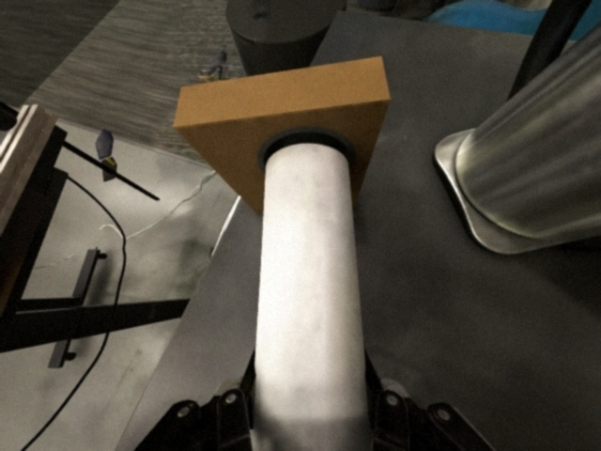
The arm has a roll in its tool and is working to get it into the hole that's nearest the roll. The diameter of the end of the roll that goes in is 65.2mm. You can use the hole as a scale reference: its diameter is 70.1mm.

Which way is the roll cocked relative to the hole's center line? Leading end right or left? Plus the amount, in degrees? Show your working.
Leading end at x=306, y=170
50 mm back along its center line: x=307, y=231
If it were straight, that would be at x=309, y=231
The difference has a component of 1.6 px left
At about 1.38 px/mm, that's 1.6 / 1.38 = 1.2 mm
Its back end leans asin(1.2 / 50) = 1° that way, so its leading end points right
Answer: Right, 1°
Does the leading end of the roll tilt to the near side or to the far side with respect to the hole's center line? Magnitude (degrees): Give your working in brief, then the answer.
If it were straight, the roll would be seen about 57° from end-on
It's seen about 57° from end-on
Its back end leans 57 - 57 = 0°
Answer: 0°
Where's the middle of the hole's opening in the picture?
x=305, y=163
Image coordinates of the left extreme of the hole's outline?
x=263, y=165
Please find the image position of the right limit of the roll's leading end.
x=348, y=169
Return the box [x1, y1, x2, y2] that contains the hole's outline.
[263, 132, 349, 184]
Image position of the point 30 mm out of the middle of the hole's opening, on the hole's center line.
x=307, y=196
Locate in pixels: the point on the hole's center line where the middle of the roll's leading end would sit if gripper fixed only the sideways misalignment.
x=306, y=172
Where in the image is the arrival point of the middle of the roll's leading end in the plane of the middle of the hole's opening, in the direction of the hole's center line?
x=306, y=161
